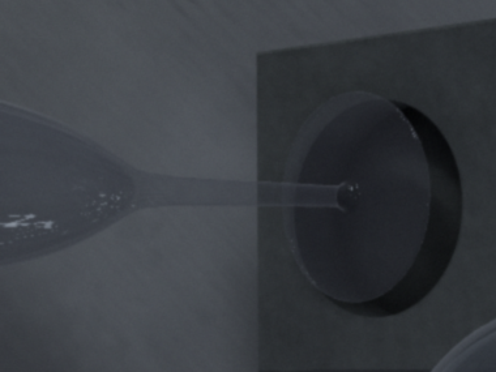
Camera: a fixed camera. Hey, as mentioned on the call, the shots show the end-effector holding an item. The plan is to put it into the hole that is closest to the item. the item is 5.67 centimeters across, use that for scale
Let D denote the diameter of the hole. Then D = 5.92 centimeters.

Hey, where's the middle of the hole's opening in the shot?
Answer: (375, 208)
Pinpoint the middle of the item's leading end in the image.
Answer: (355, 196)
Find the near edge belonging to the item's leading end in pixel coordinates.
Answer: (431, 203)
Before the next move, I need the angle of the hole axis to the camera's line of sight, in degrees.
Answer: 40 degrees
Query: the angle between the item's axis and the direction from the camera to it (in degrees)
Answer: 46 degrees
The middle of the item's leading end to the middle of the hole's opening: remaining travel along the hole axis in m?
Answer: 0.005 m
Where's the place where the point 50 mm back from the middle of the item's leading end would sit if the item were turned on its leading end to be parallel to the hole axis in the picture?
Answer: (227, 185)
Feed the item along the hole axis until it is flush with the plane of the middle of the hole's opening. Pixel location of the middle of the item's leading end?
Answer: (368, 198)
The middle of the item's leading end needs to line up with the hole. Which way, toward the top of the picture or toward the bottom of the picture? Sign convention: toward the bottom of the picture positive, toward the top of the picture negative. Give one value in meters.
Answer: 0.003
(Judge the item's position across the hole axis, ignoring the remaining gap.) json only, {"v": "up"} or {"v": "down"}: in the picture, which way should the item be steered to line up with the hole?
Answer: {"v": "down"}
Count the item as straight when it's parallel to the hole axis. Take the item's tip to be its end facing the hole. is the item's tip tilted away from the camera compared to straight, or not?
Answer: no
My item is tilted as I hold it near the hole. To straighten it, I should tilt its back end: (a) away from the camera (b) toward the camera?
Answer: b
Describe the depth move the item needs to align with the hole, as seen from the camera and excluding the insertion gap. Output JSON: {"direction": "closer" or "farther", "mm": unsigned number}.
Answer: {"direction": "closer", "mm": 3}
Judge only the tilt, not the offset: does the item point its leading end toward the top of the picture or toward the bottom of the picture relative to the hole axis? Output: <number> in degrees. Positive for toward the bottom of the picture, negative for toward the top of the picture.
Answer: -2
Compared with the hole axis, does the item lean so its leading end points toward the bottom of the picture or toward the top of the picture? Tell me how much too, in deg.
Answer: up, 2 degrees
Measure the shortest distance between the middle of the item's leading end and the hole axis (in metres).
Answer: 0.004 m
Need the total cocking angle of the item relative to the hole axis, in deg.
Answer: 6 degrees
